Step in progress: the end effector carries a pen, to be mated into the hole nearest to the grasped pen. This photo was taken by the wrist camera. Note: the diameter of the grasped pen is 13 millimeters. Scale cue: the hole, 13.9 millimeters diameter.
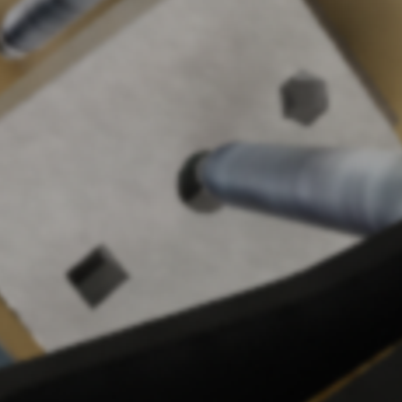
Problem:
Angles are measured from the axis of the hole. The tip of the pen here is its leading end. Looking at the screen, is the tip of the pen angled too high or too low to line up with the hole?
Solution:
Too low
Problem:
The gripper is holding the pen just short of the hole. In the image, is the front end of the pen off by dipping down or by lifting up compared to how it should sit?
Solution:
down
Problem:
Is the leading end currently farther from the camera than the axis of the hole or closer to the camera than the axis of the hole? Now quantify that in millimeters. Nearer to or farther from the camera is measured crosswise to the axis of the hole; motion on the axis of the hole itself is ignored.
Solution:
Closer, 2.6 mm
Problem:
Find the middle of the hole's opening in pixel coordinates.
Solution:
(207,181)
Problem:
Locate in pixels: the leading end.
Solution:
(210,170)
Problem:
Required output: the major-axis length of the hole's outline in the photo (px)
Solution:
65 px
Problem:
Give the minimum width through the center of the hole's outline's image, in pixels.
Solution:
59 px
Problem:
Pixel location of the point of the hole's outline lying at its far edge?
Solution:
(236,188)
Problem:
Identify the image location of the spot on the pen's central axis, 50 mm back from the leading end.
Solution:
(298,183)
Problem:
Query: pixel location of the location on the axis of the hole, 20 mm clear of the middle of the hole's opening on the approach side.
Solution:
(236,189)
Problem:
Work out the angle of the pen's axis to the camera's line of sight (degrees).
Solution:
18°
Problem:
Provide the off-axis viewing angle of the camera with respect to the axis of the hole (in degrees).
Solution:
18°
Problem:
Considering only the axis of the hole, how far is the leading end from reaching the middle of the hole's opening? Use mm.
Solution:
Hard to tell at this size: probably 0 to 11 mm. A closer look would settle it.
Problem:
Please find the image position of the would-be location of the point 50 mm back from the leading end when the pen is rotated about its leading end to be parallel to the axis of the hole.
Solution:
(297,191)
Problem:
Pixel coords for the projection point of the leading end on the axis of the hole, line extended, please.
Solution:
(218,184)
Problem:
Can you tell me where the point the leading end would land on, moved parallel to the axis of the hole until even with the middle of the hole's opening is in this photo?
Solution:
(199,168)
